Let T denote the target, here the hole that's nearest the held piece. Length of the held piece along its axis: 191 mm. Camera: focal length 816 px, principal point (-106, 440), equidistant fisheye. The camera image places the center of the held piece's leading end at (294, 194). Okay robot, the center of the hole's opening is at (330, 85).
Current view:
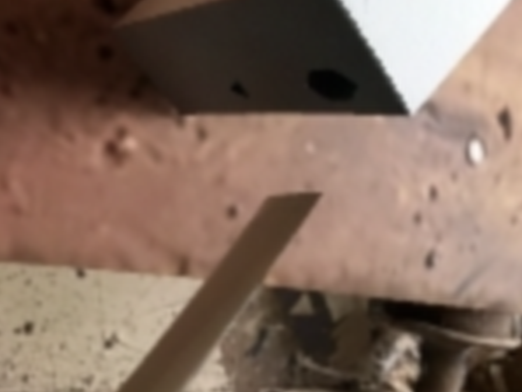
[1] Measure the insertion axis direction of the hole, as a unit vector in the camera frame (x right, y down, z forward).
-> [0.70, -0.70, -0.15]
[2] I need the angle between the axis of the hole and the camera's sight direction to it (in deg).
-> 59°
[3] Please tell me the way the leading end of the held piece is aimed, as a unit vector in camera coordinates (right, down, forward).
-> [0.64, -0.77, 0.06]
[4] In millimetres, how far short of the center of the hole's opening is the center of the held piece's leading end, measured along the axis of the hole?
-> 18.4 mm
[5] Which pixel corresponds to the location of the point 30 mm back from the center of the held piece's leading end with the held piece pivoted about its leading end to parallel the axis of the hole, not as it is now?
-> (169, 325)
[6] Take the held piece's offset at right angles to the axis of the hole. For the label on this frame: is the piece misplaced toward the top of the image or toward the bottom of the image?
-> Bottom
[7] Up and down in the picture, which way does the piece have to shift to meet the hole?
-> Up
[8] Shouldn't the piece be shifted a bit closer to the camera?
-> Yes
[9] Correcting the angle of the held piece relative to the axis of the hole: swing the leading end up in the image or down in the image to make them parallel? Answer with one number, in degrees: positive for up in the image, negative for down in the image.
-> -6
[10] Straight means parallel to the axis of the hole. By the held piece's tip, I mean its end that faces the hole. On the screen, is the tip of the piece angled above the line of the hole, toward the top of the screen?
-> Yes
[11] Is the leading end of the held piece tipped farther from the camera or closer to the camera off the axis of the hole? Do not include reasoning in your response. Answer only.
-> farther
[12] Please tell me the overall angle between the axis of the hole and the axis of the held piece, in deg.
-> 13°
